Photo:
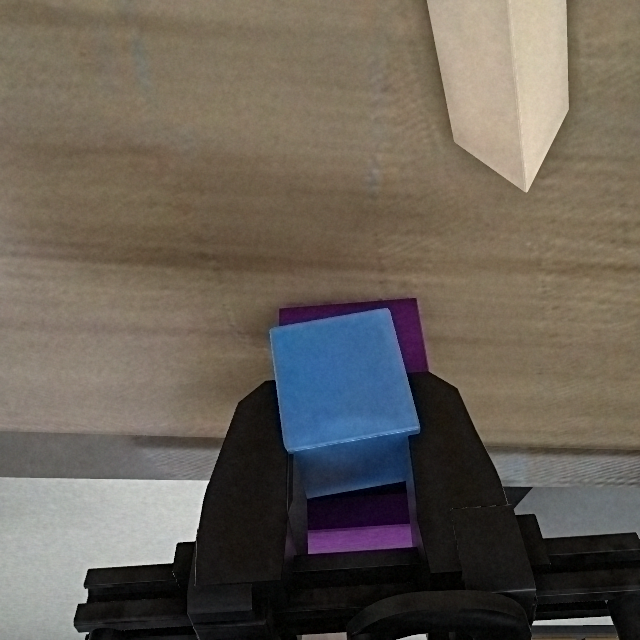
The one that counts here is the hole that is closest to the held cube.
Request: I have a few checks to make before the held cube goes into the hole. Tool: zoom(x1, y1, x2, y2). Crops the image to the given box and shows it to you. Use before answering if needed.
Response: zoom(220, 270, 540, 590)
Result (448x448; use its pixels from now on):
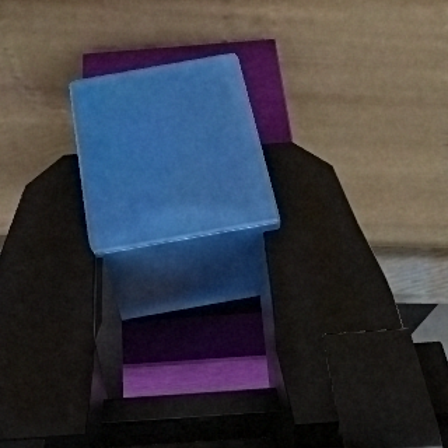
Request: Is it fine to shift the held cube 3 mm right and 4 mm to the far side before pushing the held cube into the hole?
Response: No. Swing the held cube's tail end 4° to the far side, pivoting on its leading end. Turn it 6° clockwise, as seen from its tail end. Then make that move, and slide it straight in.
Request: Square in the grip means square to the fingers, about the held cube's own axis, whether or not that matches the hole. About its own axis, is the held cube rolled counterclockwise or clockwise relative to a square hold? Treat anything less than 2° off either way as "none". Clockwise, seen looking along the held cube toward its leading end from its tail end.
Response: Counterclockwise
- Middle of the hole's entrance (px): (194, 238)
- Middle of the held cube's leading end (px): (178, 226)
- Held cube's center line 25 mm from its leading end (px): (169, 157)
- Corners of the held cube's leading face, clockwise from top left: (91, 165), (237, 139), (274, 294), (113, 322)
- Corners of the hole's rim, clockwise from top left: (118, 173), (259, 162), (281, 311), (122, 321)
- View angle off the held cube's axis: 24°
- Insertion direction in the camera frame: [0.07, 0.62, 0.78]
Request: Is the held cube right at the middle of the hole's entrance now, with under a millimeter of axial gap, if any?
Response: No
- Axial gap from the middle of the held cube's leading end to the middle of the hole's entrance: 12 mm
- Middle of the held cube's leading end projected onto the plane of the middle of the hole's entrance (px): (181, 256)
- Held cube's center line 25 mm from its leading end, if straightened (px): (171, 146)
